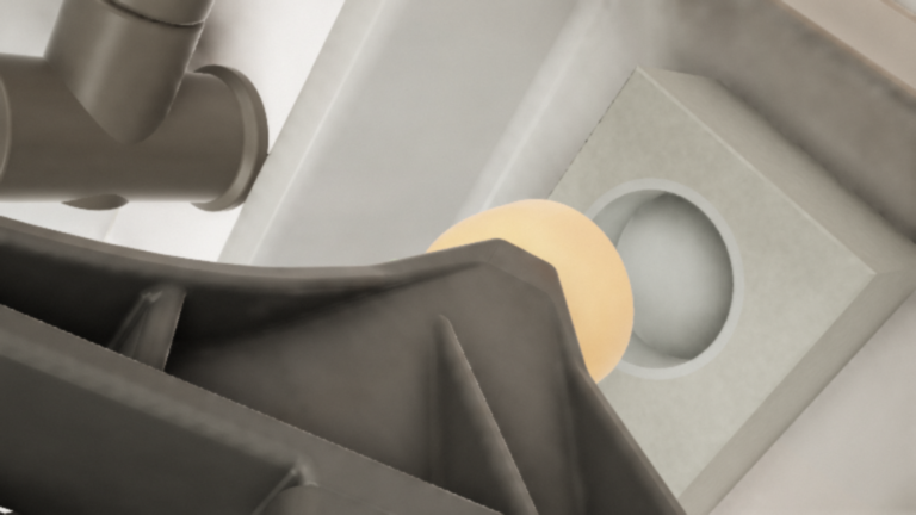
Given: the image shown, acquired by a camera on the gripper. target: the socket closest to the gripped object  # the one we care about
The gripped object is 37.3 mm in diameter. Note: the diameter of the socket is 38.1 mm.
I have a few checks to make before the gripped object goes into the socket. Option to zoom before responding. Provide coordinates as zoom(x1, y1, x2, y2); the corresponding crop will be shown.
zoom(360, 0, 780, 420)
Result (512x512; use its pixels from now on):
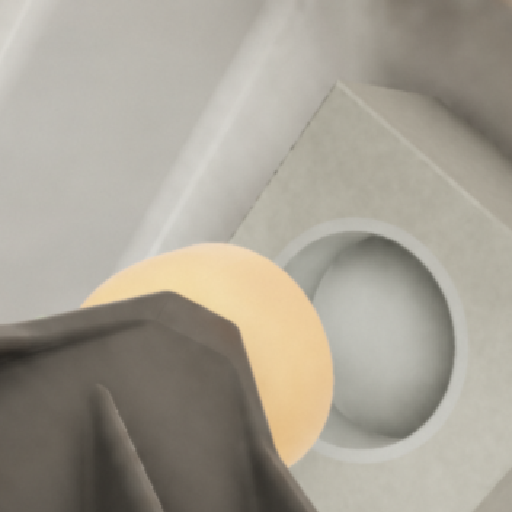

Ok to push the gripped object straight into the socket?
Not yet. Swing the gripped object's rear end 11 deg toward the top of the picture and 4 deg further from the camera, pivoting on its leading end. Shift the gripped object 1 mm toward the top of the picture and 1 mm nearer to the camera. Then guide it straight in.
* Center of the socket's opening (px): (352, 341)
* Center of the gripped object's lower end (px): (224, 361)
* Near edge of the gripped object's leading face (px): (332, 347)
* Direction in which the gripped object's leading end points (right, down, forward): [0.56, -0.23, 0.80]
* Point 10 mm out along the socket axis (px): (322, 345)
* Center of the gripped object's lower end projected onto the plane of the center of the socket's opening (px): (350, 346)
